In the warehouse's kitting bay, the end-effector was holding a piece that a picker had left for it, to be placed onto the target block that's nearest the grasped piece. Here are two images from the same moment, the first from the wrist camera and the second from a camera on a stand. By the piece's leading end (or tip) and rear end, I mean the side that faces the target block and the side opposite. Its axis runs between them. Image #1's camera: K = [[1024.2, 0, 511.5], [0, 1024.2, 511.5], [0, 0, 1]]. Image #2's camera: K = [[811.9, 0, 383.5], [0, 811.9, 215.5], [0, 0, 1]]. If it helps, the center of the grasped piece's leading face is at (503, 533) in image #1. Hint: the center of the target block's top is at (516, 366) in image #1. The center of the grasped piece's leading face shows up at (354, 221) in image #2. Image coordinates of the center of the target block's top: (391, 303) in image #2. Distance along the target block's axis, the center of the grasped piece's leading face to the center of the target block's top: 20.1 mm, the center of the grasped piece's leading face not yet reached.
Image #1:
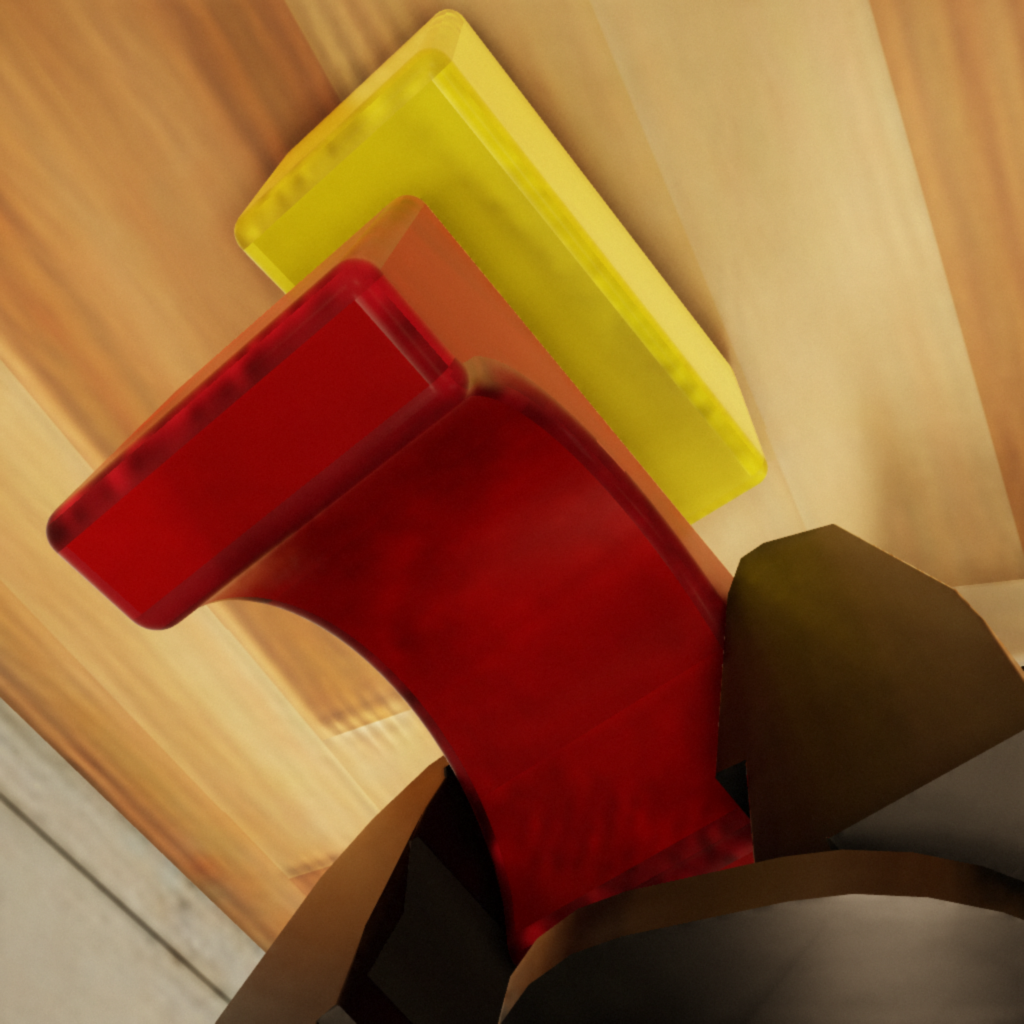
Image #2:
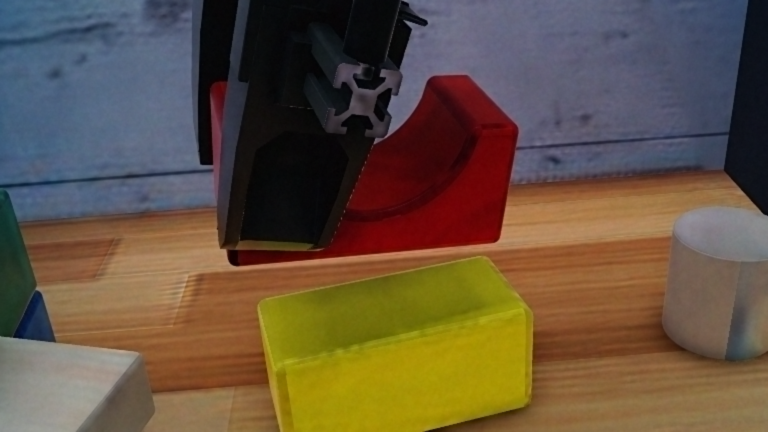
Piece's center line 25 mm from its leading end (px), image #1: (488, 683)
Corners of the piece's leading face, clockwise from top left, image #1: (171, 395), (412, 182), (805, 659), (572, 800)
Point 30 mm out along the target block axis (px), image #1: (505, 523)
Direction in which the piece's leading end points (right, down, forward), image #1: [0.04, -0.42, 0.90]
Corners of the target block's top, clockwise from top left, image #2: (255, 297), (487, 251), (535, 310), (273, 367)
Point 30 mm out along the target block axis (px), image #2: (383, 187)
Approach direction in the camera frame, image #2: [0.06, 0.89, 0.46]
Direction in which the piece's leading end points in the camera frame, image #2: [-0.08, 0.86, 0.51]
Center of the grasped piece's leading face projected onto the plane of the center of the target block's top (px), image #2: (361, 296)
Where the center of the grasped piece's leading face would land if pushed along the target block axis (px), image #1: (510, 431)

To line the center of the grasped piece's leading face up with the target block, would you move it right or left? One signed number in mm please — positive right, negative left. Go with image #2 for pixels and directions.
6.9

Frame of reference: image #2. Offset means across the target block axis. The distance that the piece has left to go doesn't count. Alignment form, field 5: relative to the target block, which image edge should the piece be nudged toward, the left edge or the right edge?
Right edge

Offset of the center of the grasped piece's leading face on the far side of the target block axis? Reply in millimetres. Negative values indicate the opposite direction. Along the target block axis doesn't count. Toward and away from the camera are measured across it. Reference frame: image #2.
4.1

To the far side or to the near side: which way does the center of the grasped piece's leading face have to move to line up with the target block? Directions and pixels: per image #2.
Near side

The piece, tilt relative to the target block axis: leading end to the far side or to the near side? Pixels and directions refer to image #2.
Far side

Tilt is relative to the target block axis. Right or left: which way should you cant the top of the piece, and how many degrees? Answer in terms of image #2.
Left, 8 degrees

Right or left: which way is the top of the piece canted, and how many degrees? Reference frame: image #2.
Right, 8 degrees

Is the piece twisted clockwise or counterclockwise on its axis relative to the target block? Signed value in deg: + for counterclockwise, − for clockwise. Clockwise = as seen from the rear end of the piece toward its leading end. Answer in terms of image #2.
0
